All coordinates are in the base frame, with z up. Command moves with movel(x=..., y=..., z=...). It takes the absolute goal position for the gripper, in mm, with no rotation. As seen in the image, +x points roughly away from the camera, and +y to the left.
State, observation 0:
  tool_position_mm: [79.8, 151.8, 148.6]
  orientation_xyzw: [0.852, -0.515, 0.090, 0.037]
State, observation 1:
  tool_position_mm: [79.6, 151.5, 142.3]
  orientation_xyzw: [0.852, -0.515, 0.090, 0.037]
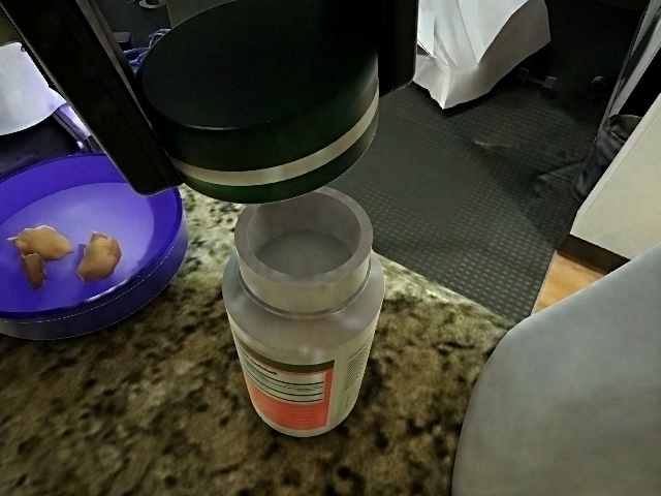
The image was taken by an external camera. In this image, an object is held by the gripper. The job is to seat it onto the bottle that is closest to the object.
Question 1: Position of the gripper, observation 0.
[79.8, 151.8, 148.6]

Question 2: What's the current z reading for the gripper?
142.3 mm

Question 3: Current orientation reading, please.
[0.852, -0.515, 0.090, 0.037]

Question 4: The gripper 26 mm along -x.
movel(x=53.6, y=151.5, z=142.3)

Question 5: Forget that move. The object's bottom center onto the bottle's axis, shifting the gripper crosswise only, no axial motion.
movel(x=88.7, y=146.2, z=142.3)
